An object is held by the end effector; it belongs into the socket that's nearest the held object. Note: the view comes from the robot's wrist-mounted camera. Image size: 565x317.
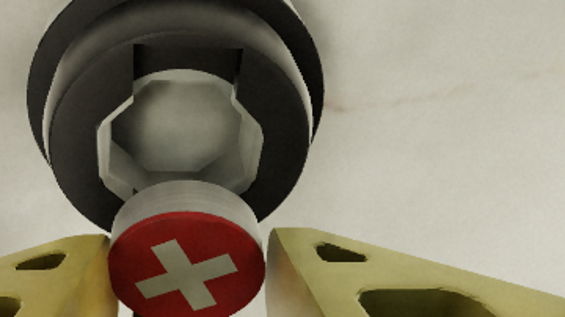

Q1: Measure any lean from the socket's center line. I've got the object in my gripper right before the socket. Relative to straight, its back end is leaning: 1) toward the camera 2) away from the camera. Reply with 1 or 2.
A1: 1
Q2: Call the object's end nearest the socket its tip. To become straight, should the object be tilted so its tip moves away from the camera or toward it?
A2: It should be tilted so its tip moves toward the camera.
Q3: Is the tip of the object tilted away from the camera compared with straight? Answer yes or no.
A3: yes
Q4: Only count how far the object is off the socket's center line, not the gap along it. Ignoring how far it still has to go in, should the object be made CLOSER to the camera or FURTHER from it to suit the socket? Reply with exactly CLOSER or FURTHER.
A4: CLOSER
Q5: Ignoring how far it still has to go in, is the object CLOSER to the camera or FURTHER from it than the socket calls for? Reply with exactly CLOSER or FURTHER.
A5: FURTHER
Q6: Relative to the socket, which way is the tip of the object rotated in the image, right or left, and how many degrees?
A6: Right, 3 degrees
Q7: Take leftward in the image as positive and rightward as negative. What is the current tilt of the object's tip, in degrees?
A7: -3°
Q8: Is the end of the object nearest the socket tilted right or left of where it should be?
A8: right
